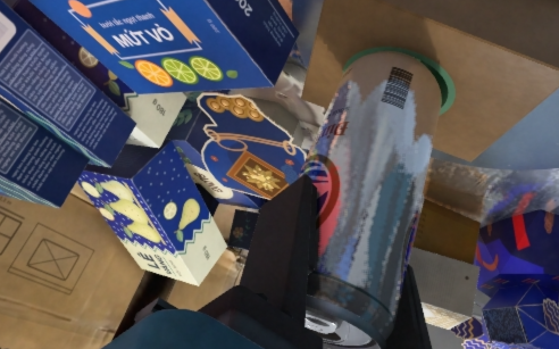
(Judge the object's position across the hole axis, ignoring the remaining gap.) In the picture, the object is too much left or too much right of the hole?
Too much left
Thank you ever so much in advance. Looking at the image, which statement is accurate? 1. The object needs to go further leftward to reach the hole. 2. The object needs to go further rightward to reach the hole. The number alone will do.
2
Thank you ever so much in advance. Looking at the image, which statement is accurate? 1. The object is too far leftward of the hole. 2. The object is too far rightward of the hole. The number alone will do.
1
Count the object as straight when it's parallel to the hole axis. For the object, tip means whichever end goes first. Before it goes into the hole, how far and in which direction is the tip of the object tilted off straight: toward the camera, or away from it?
12° away from the camera
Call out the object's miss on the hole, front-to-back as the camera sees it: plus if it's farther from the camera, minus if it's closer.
-9.1 mm
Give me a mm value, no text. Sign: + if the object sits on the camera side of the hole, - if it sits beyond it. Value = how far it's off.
9.1
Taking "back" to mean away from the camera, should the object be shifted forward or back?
back
